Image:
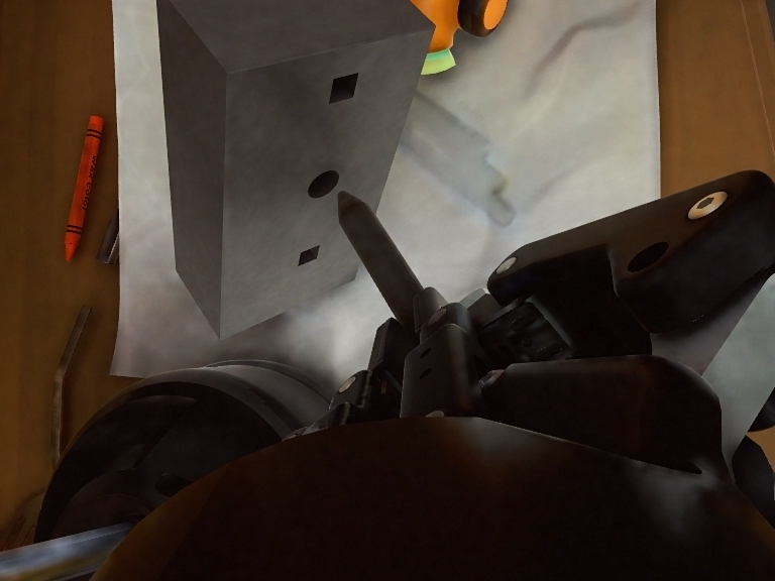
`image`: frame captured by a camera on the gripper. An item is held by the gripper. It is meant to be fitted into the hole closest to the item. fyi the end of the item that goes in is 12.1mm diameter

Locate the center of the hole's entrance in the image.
[323, 184]
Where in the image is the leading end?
[341, 193]
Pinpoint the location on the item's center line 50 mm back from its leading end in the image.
[403, 293]
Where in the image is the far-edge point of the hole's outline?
[329, 192]
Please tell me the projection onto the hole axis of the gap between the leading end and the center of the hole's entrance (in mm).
8.5 mm
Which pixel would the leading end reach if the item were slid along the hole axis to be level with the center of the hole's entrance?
[328, 177]
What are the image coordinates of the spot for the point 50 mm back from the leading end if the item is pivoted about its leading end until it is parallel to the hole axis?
[425, 297]
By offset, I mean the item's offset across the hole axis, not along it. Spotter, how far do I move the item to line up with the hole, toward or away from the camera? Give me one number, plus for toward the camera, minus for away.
-1.8 mm
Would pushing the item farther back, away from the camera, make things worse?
No
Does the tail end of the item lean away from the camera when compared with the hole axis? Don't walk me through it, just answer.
no
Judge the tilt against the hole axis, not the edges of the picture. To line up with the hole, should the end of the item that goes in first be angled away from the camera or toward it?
toward
